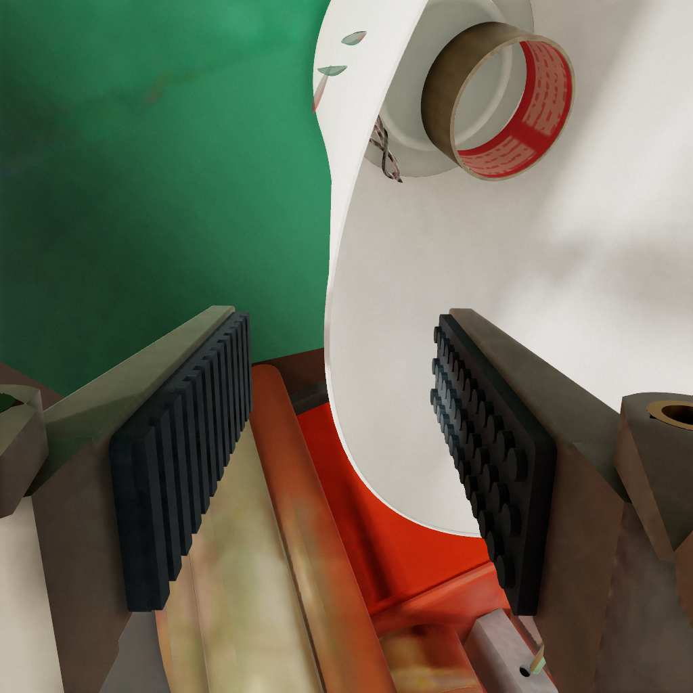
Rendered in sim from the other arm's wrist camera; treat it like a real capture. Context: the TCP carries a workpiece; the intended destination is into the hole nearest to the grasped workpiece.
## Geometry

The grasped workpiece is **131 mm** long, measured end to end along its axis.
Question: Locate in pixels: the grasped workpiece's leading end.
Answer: (534, 668)
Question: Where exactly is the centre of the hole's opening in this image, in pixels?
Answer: (525, 670)
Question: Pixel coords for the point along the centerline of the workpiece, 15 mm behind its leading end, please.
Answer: (539, 660)
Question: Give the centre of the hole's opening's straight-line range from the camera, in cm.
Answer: 45.9 cm
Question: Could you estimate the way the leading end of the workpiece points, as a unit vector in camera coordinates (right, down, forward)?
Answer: [-0.02, 0.76, 0.65]
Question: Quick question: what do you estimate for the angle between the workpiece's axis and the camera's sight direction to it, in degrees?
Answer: 26
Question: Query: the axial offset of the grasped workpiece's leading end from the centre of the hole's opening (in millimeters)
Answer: 7.2
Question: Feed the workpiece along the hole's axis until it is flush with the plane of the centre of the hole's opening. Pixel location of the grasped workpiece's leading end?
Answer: (531, 673)
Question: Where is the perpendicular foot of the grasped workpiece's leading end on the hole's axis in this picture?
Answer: (527, 666)
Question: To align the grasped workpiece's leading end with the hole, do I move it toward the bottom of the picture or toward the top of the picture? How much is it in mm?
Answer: 1.3 mm up
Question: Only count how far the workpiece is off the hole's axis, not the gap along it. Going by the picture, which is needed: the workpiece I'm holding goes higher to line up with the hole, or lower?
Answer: higher
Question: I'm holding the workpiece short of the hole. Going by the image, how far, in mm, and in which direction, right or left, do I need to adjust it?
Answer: 4.3 mm, left
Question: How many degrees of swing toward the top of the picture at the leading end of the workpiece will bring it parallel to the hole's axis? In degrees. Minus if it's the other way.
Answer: -2
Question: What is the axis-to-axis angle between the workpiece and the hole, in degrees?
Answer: 3
